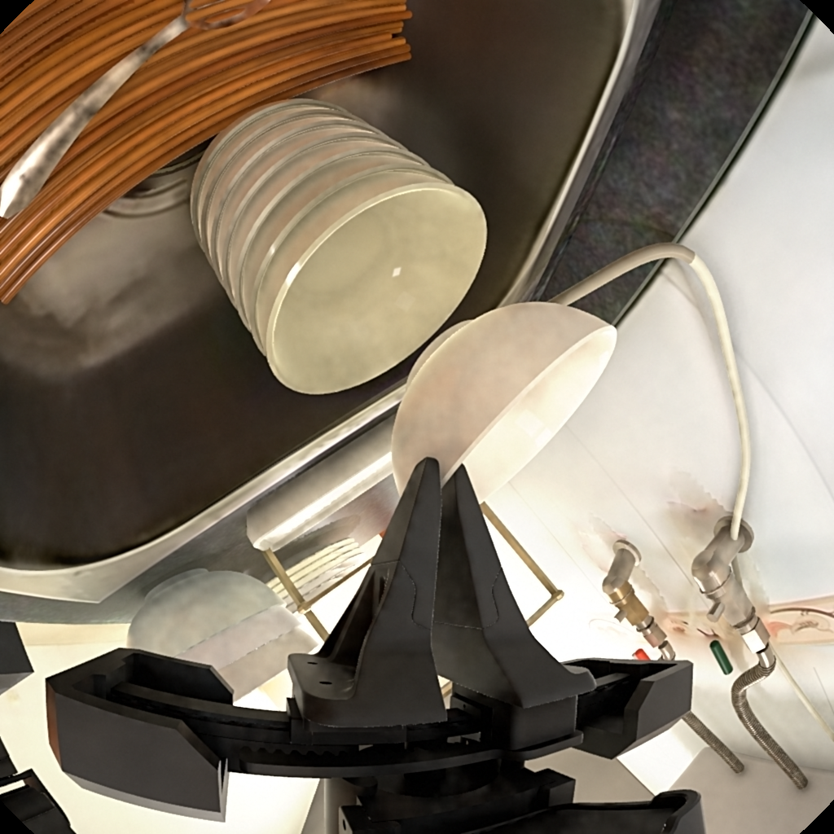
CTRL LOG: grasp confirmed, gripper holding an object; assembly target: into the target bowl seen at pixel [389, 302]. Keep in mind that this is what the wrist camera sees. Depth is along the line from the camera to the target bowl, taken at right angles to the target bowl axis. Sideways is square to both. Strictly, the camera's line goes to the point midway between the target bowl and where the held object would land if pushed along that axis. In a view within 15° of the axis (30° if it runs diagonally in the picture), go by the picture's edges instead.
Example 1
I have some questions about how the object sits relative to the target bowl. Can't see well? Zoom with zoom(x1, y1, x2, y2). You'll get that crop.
zoom(130, 90, 610, 570)
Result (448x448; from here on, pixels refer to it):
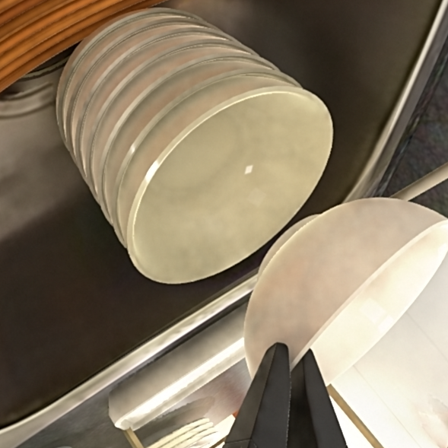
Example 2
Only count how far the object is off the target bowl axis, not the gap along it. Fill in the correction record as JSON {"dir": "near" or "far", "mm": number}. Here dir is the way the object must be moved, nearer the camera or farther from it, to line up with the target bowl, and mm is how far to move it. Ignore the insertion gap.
{"dir": "near", "mm": 23.7}
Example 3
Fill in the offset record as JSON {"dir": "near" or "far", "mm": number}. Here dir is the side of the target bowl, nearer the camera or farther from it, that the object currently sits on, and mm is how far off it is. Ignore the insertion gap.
{"dir": "far", "mm": 23.7}
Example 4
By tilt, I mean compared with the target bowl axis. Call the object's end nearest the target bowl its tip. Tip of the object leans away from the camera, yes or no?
Yes
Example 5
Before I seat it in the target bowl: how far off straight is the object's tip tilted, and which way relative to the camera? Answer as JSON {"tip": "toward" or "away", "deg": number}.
{"tip": "away", "deg": 6}
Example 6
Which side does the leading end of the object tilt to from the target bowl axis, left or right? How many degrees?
left, 4°
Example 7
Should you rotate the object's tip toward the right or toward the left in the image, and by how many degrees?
Toward the right, 4°
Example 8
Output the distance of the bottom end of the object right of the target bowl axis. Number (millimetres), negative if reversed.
+0.4
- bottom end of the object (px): (296, 255)
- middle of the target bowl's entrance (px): (241, 198)
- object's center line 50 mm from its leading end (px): (369, 325)
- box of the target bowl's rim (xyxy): [134, 92, 329, 280]
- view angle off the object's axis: 65°
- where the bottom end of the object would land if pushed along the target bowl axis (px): (258, 214)
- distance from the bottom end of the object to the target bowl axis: 23.7 mm
